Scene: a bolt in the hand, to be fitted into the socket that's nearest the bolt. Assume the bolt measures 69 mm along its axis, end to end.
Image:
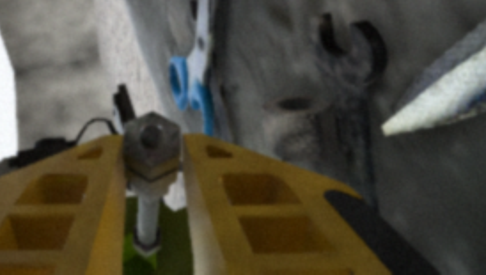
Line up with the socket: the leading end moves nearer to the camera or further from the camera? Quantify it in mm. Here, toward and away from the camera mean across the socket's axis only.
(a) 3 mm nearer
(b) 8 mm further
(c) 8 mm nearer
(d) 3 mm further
a
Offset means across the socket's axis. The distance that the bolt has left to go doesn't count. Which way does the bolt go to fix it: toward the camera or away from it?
Toward the camera, 3 mm.
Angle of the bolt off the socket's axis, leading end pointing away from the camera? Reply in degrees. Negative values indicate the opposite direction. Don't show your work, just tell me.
-1
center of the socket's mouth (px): (137, 253)
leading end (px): (146, 239)
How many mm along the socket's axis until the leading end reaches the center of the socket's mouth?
Can't tell exactly from nearly end-on: probably 3 to 20 mm. A side view would settle it.
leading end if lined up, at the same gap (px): (137, 248)
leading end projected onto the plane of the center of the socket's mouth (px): (146, 244)
